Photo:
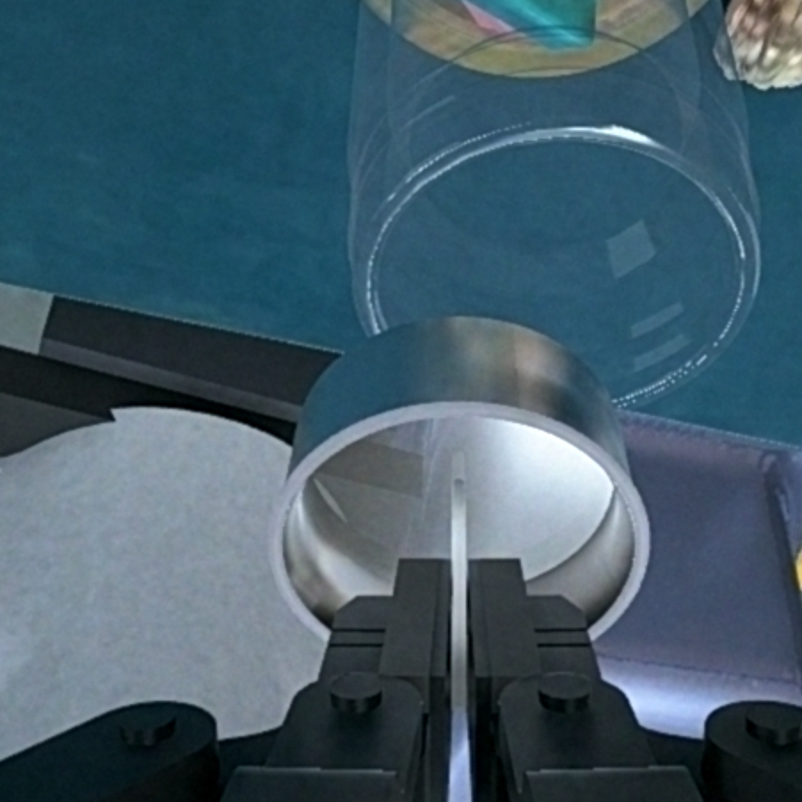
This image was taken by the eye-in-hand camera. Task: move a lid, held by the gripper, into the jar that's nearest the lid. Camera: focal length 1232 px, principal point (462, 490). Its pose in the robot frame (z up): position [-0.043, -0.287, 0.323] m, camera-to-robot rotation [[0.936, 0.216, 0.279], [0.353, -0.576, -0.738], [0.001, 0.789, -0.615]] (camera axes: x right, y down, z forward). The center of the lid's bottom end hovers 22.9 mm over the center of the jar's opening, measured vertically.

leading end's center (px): (458, 453)
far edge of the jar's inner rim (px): (554, 413)
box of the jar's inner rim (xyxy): [376, 142, 736, 413]
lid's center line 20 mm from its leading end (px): (458, 547)
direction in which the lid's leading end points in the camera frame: [0.00, -0.66, 0.75]
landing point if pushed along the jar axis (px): (458, 341)
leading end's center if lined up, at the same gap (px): (563, 406)

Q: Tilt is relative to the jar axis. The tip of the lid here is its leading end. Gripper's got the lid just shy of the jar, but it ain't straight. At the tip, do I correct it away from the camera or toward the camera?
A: Toward

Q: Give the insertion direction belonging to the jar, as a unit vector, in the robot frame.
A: [0.00, 0.00, -1.00]

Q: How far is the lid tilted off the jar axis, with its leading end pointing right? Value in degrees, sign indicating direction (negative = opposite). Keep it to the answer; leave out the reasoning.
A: -1

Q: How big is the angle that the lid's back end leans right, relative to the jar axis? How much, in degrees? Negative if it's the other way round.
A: 1

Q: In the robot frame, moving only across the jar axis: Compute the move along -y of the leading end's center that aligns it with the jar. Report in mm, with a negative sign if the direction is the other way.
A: -14.7

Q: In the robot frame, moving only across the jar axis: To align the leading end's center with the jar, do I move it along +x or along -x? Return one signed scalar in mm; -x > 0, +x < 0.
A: -10.1

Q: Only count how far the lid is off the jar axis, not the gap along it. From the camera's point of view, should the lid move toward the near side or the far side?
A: Toward the near side.

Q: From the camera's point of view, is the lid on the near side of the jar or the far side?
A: The far side.

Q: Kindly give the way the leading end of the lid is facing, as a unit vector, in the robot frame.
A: [0.06, -0.18, -0.98]
